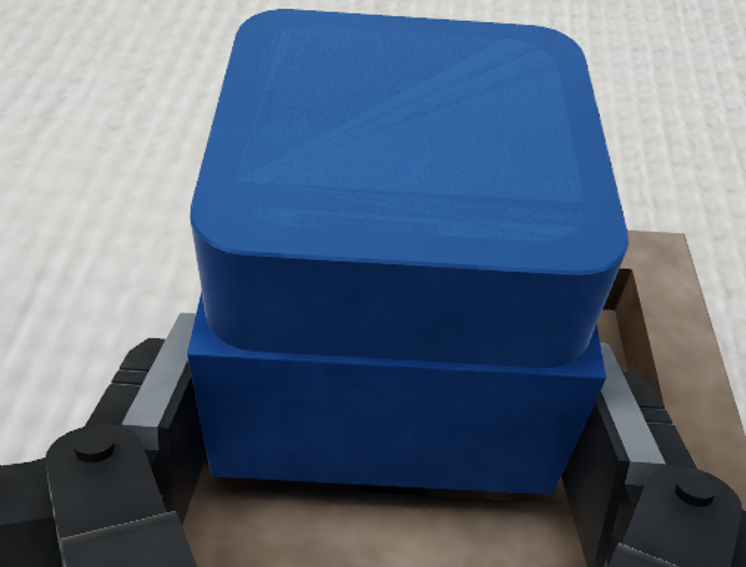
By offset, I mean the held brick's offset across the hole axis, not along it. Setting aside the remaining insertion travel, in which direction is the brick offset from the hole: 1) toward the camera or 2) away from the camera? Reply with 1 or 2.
1

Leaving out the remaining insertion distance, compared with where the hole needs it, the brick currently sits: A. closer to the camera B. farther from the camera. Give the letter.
A

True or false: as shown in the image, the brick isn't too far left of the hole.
False
